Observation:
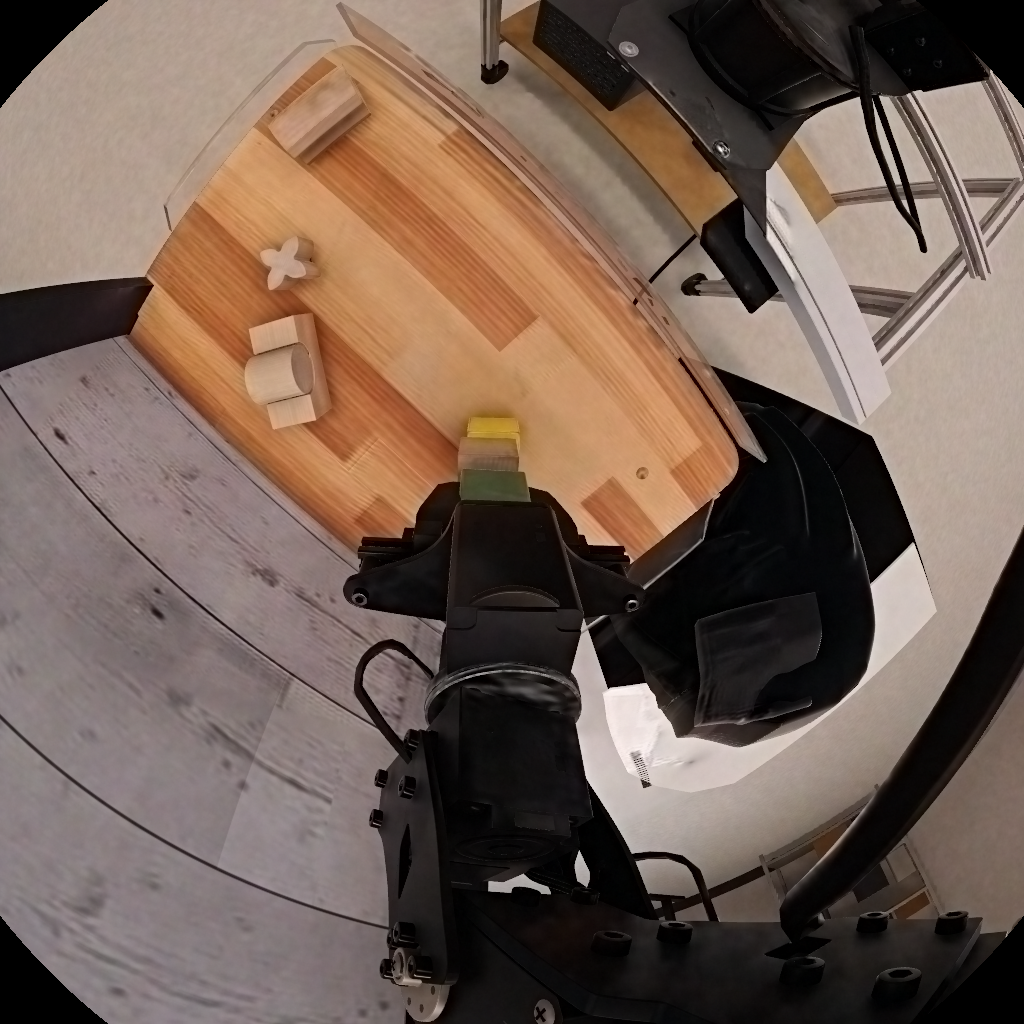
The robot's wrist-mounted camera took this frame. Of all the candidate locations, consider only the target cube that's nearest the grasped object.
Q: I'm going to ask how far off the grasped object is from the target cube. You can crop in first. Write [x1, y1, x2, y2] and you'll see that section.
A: [420, 400, 570, 550]
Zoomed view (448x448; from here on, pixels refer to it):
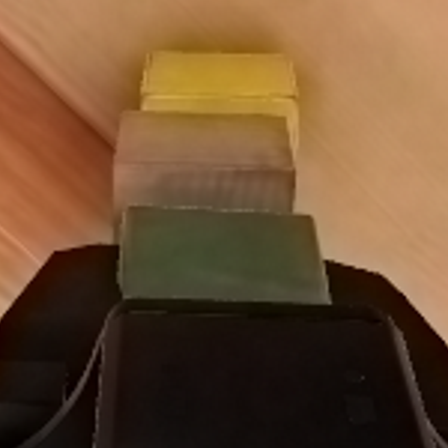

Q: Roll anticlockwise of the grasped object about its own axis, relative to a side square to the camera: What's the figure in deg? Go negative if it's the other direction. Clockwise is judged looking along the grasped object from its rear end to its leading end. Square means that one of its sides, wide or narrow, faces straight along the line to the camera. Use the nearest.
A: -6.0
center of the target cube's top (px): (201, 249)
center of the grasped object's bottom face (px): (213, 290)
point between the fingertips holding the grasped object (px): (214, 316)
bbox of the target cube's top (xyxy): [110, 163, 297, 330]
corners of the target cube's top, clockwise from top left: (112, 163), (297, 170), (286, 330), (110, 325)
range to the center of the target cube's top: 22.2 cm
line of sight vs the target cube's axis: 23.2 degrees
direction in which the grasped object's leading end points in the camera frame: [-0.06, -0.53, 0.85]
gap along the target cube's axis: 16 mm
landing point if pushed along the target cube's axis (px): (212, 248)
